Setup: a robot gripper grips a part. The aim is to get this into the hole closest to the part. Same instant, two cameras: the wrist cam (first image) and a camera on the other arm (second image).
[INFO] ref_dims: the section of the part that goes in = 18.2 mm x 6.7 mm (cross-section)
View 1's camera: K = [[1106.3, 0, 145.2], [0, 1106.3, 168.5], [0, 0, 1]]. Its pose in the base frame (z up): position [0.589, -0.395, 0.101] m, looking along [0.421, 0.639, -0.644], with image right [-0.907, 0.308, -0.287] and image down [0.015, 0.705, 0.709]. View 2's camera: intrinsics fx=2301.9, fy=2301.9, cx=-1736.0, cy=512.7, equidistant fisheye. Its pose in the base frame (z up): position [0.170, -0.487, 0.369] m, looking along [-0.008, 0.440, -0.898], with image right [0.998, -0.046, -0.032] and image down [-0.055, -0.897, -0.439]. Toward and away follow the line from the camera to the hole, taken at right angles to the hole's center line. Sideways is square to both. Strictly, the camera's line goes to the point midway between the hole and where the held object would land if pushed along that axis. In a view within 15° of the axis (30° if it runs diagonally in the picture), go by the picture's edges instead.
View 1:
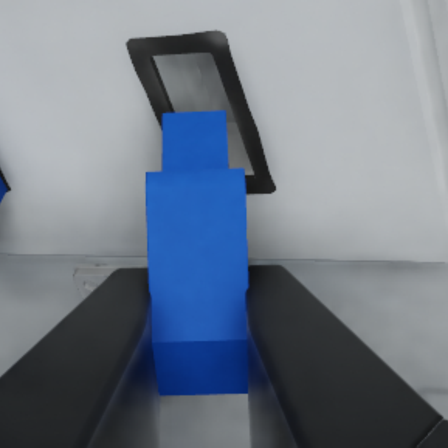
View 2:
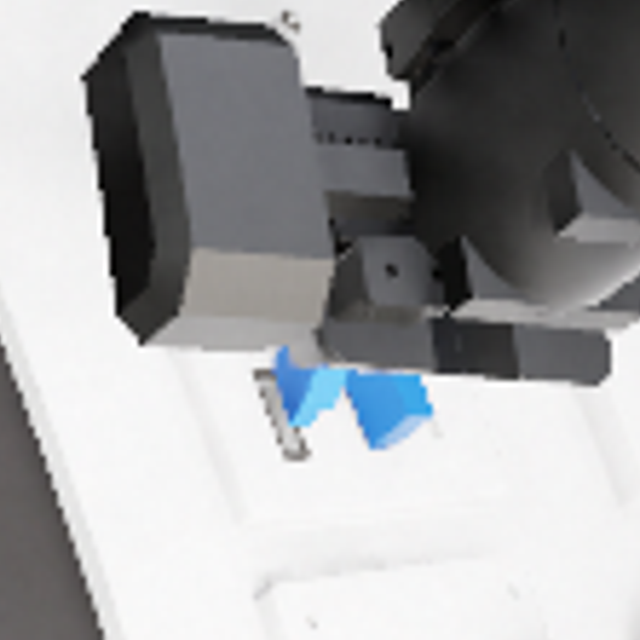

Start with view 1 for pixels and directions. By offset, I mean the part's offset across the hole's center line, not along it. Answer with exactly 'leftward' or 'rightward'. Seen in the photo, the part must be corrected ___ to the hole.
leftward
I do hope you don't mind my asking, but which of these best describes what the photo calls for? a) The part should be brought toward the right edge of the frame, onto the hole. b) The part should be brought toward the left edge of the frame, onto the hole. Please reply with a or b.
b
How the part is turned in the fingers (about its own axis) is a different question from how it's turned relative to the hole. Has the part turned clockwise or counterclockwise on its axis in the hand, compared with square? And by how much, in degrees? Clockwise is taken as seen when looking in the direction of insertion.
0 degrees
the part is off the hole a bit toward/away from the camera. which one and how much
away, 2.5 mm
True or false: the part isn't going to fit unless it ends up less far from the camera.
True
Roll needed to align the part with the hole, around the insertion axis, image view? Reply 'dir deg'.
ccw 15
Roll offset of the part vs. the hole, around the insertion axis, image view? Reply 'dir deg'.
cw 15
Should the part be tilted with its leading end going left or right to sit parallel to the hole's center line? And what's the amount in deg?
16 degrees right
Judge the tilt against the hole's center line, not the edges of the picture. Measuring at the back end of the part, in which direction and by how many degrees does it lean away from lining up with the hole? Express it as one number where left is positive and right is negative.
-16°
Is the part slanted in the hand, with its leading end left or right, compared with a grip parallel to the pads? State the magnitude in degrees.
0 degrees
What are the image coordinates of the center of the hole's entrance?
[204, 120]
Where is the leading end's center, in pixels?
[197, 169]
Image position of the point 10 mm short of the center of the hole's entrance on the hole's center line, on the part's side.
[180, 183]
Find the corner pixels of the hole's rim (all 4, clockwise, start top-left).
[147, 55], [212, 51], [257, 180], [197, 180]
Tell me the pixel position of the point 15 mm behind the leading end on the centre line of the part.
[199, 278]
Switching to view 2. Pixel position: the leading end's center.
[290, 393]
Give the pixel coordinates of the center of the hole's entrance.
[281, 414]
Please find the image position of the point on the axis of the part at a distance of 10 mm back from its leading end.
[307, 370]
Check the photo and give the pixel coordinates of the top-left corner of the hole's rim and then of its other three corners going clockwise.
[257, 377], [276, 377], [304, 450], [286, 452]
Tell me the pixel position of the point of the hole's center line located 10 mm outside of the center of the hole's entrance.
[306, 393]
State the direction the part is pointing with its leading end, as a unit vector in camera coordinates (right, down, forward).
[0.29, 0.49, 0.82]
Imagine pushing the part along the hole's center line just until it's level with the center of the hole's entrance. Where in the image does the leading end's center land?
[278, 403]
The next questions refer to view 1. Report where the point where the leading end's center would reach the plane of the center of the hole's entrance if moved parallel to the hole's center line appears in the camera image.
[209, 137]
